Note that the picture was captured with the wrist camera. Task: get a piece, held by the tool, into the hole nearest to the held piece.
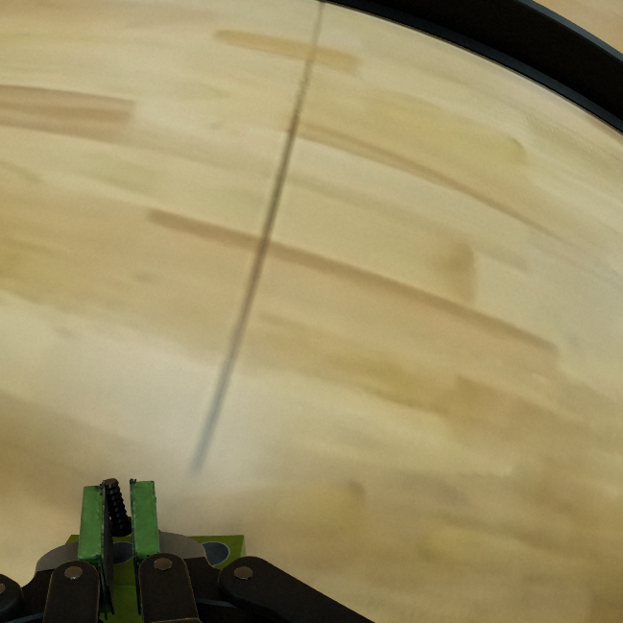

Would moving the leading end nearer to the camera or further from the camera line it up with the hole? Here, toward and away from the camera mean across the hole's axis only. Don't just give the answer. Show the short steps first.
Leading end at (123, 533), hole at (117, 552)
Gap along the axis ≈ 11.4 mm
Pushed straight in, it lands at (130, 559)
Its miss has a component of 9.3 px nearer to the camera
Scale that way ≈ 1.67 px/mm
Offset = 9.3 / 1.67 = 5.6 mm
=> Further

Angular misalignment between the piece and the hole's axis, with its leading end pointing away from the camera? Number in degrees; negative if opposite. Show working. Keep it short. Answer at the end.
Leading end at (123, 533)
10 mm back along its center line: (116, 507)
If it were straight, that would be at (116, 508)
The difference has a component of 1.8 px further from the camera
At about 1.57 px/mm, that's 1.8 / 1.57 = 1.1 mm
Its rear end leans asin(1.1 / 10) = 6° that way, so its leading end points nearer to the camera
=> -6

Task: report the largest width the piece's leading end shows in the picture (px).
28

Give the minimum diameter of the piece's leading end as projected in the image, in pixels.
13

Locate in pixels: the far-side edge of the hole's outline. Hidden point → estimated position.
(115, 542)

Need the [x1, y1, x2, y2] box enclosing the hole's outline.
[100, 542, 135, 563]

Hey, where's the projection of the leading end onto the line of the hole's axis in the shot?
(110, 527)

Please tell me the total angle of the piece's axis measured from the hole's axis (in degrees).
6
